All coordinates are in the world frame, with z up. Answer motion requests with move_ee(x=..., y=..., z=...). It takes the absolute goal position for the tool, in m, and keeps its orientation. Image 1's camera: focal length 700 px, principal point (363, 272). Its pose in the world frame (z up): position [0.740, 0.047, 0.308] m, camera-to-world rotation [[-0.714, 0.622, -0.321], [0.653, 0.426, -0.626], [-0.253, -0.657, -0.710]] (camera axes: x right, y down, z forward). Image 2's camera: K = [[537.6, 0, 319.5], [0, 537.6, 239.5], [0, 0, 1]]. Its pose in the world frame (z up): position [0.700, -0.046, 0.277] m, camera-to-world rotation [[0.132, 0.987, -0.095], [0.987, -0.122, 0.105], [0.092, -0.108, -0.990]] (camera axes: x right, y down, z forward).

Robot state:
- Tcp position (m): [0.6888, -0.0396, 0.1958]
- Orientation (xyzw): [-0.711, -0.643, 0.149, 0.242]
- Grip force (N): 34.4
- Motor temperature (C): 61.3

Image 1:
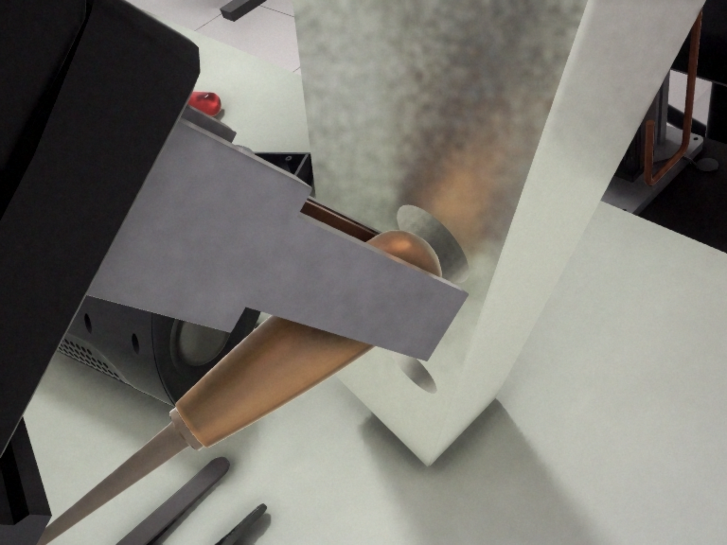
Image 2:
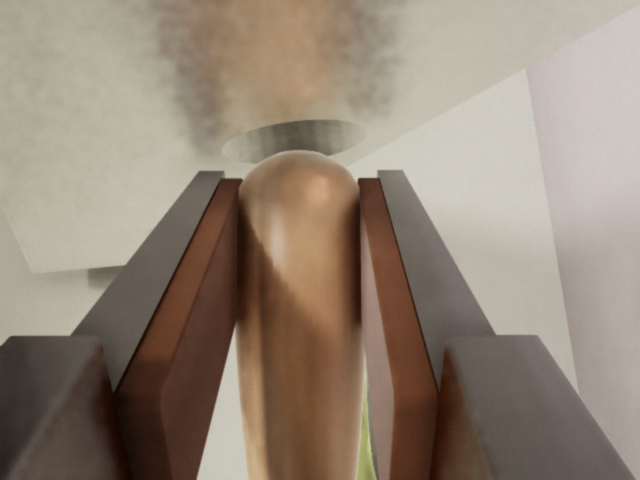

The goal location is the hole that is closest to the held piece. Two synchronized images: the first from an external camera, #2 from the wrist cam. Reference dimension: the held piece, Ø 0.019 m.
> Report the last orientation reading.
[-0.711, -0.643, 0.149, 0.242]
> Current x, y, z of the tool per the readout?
[0.6888, -0.0396, 0.1958]
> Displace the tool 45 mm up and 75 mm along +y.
move_ee(x=0.6888, y=0.0354, z=0.2408)
